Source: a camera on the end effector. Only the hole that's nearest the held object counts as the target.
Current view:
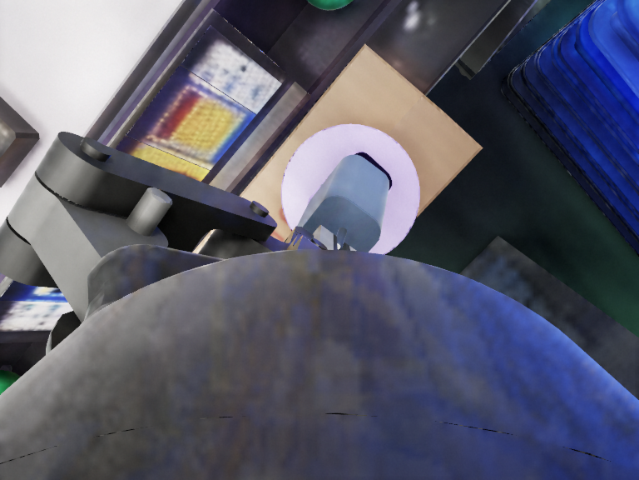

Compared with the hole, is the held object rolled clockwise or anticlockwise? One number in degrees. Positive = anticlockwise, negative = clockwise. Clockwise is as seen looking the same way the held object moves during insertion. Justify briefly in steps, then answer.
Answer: Across its leading end, its midline runs from (325, 179) to (370, 211)
Matched to the hole, that would run from (327, 177) to (368, 213)
So it's rolled about 4° anticlockwise
Final answer: 4
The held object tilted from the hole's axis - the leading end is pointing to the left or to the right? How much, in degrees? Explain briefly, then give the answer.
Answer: Leading end at (348, 195)
30 mm back along its center line: (337, 224)
If it were straight, that would be at (341, 200)
The difference has a component of 3.9 px to the left
At about 2.6 px/mm, that's 3.9 / 2.6 = 1.5 mm
Its back end leans asin(1.5 / 30) = 3° that way, so its leading end points to the right
Final answer: 3° right
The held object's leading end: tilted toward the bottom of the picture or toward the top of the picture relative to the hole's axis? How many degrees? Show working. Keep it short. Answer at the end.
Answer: Leading end at (348, 195)
30 mm back along its center line: (337, 224)
If it were straight, that would be at (341, 200)
The difference has a component of 24.6 px toward the bottom of the picture
At about 2.61 px/mm, that's 24.6 / 2.61 = 9.4 mm
Its back end leans asin(9.4 / 30) = 18° that way, so its leading end points toward the top of the picture
Final answer: 18° up
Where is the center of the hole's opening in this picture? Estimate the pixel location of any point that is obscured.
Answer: (349, 195)
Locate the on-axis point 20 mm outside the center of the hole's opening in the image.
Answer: (345, 198)
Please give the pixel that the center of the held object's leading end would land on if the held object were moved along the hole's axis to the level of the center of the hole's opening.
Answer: (349, 194)
